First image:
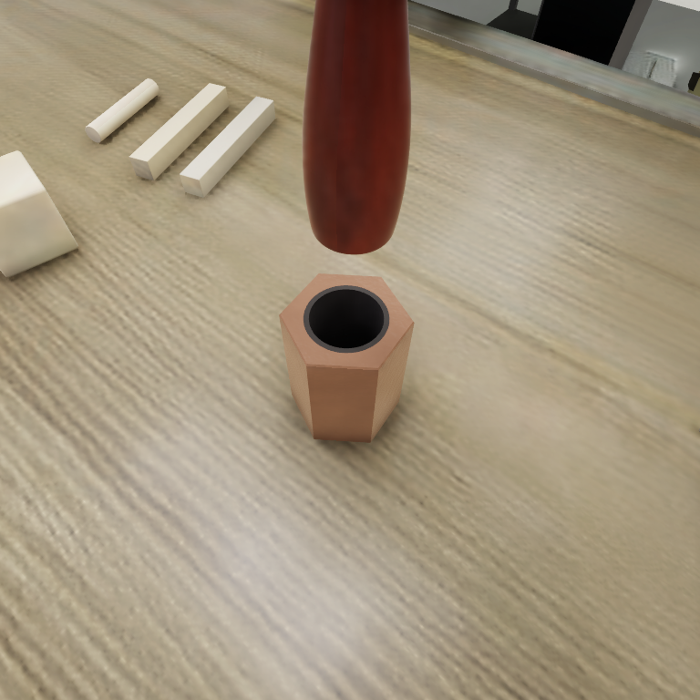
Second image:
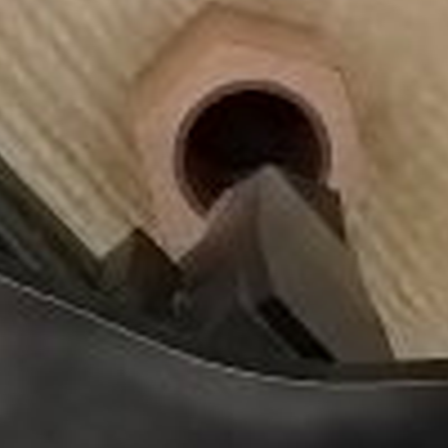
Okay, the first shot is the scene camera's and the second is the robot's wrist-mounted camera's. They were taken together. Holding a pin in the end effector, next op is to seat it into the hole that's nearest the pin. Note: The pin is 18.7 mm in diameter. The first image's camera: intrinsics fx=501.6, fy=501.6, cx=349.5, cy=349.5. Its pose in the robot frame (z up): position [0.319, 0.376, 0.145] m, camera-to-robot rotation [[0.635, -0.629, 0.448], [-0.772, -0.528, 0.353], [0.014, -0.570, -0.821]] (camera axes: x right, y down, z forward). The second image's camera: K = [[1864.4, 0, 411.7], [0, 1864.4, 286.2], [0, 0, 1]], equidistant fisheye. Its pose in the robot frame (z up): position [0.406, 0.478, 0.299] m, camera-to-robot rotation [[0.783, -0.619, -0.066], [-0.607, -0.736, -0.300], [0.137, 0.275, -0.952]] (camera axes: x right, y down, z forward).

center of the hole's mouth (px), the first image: (346, 317)
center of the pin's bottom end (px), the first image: (352, 226)
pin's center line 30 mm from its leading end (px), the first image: (358, 77)
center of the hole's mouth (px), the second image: (252, 158)
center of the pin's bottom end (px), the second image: (270, 239)
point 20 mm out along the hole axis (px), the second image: (260, 190)
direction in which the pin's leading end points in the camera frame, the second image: [-0.15, -0.29, 0.95]
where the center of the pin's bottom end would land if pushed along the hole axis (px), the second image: (255, 180)
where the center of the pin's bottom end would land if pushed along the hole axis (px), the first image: (350, 326)
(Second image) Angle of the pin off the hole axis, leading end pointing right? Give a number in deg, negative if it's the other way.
0
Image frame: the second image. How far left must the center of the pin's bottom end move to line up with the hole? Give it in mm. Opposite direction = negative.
0.3
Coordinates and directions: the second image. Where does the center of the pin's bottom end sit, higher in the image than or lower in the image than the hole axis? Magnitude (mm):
lower, 3.2 mm
